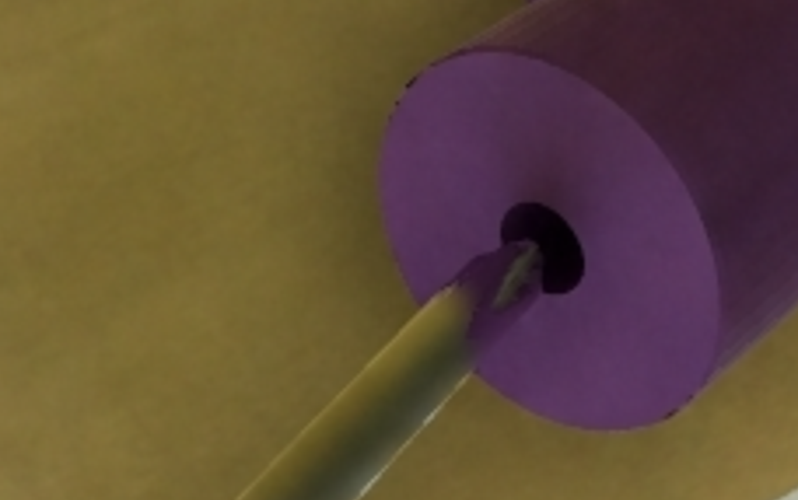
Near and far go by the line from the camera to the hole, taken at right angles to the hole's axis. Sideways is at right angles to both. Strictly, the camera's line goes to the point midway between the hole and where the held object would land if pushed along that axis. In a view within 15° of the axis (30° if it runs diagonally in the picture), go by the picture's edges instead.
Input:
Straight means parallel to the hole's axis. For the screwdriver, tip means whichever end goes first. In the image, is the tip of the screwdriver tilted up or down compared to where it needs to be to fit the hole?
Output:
up
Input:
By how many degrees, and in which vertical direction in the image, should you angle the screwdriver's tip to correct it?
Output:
6.9° down
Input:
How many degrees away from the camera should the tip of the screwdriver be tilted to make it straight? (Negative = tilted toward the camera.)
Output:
-7.3°
